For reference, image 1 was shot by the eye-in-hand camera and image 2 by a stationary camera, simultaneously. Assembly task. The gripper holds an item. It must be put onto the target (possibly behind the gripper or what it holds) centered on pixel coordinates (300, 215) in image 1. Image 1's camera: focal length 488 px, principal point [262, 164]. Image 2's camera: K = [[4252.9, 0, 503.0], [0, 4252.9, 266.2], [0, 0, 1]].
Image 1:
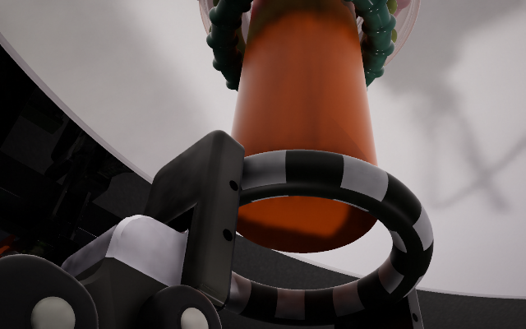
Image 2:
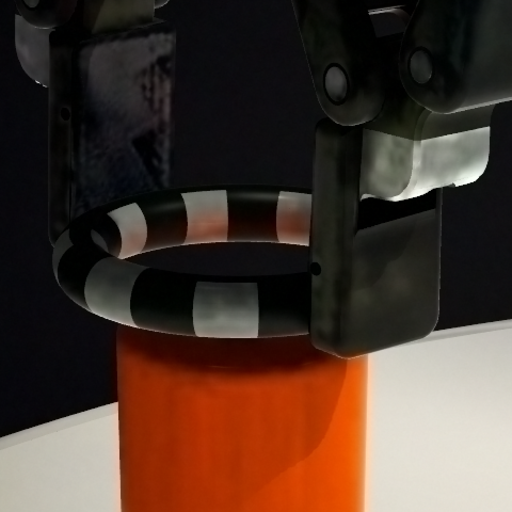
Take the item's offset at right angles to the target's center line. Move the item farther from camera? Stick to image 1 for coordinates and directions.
No
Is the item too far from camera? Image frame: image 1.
Yes
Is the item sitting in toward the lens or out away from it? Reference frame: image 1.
out
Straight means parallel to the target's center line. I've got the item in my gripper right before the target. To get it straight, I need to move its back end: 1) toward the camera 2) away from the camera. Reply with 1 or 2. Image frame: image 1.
2
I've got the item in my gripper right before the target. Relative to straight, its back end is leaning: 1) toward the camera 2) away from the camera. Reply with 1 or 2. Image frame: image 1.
1
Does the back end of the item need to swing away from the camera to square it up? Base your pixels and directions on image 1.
Yes
